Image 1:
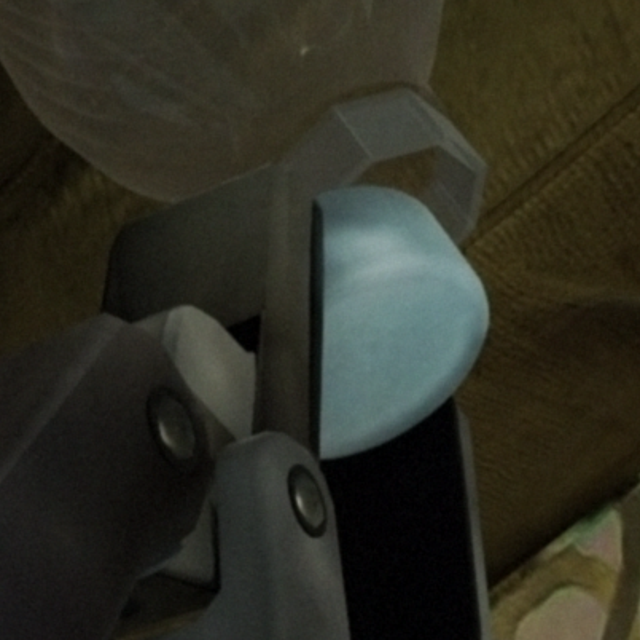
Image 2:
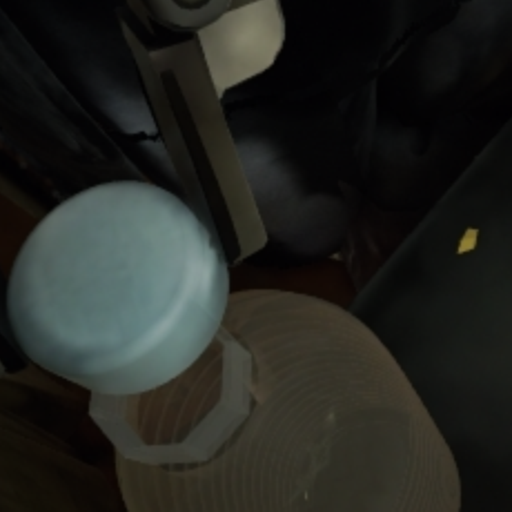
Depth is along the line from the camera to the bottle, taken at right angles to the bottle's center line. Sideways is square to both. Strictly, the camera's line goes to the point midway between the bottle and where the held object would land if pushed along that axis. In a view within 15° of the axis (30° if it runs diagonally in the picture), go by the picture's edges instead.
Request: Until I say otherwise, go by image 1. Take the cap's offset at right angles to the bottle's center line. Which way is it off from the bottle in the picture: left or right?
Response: Left
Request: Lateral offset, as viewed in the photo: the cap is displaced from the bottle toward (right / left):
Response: Left
